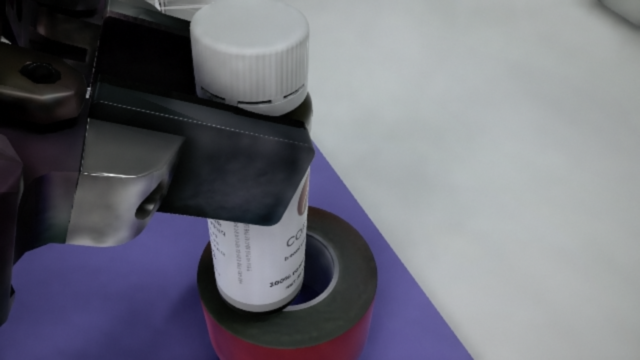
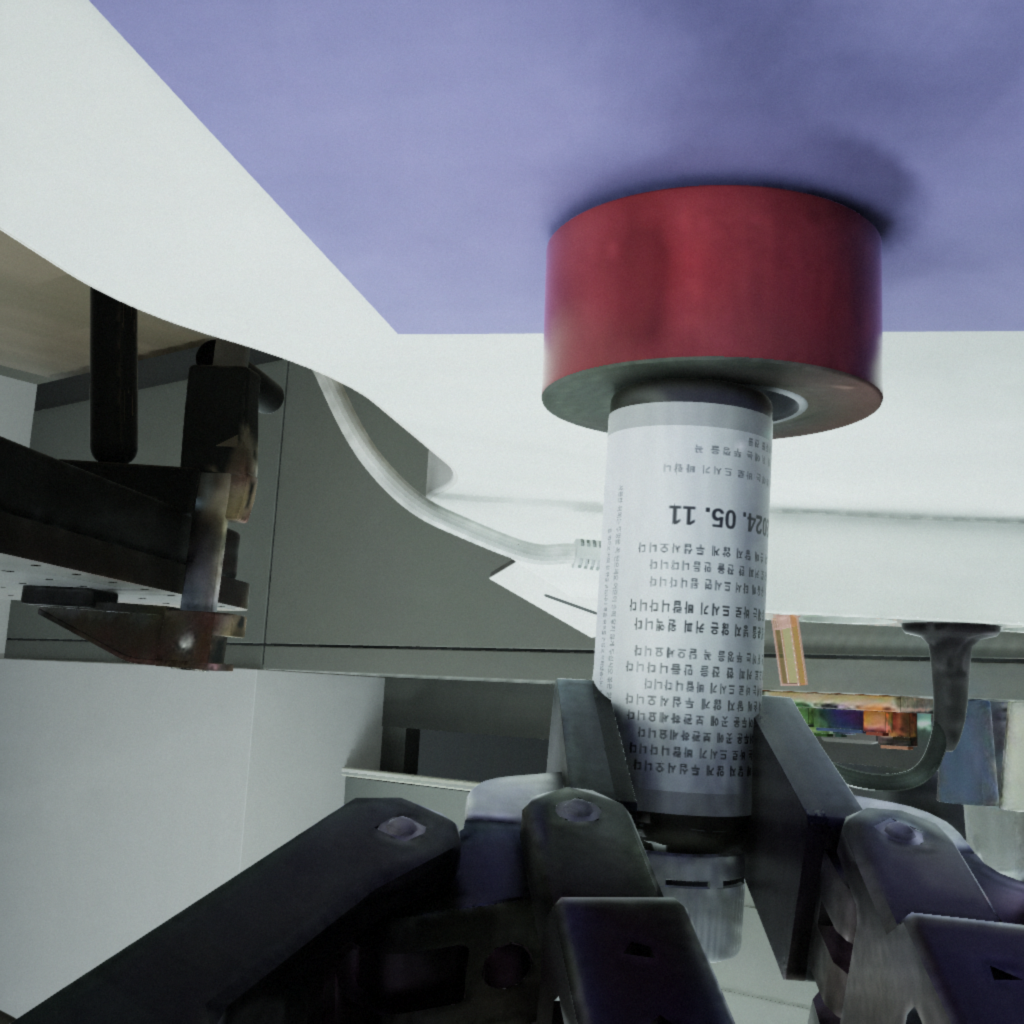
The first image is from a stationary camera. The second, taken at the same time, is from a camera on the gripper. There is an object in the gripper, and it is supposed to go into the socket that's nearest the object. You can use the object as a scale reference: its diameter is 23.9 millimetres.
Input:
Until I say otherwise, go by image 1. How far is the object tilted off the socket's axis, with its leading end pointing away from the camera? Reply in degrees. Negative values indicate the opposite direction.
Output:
+1
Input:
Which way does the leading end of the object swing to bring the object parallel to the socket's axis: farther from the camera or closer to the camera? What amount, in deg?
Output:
Closer, 1°
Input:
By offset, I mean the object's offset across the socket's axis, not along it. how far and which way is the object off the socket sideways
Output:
7.8 mm left
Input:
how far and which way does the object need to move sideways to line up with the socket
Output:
7.8 mm right
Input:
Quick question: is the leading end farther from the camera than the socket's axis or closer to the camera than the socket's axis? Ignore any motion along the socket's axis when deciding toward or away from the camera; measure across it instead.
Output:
Closer
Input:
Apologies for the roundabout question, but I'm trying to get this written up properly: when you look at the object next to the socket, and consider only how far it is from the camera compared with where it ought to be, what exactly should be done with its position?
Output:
Move it farther from the camera
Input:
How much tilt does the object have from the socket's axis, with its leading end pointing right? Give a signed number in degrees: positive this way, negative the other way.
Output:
-1
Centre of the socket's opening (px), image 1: [287, 265]
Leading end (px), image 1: [260, 281]
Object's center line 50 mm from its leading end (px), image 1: [254, 144]
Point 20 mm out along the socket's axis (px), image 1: [287, 218]
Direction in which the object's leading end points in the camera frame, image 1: [-0.06, 0.72, 0.69]
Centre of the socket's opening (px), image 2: [708, 407]
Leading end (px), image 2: [691, 395]
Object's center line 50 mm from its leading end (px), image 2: [673, 739]
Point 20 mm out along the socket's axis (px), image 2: [705, 535]
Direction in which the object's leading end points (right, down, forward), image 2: [0.07, -0.99, 0.13]
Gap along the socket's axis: 0.5 mm
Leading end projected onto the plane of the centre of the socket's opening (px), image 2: [691, 392]
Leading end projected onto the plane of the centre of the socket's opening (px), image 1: [260, 282]
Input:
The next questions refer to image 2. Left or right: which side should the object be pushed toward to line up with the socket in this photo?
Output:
right
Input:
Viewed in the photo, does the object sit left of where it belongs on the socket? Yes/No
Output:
Yes
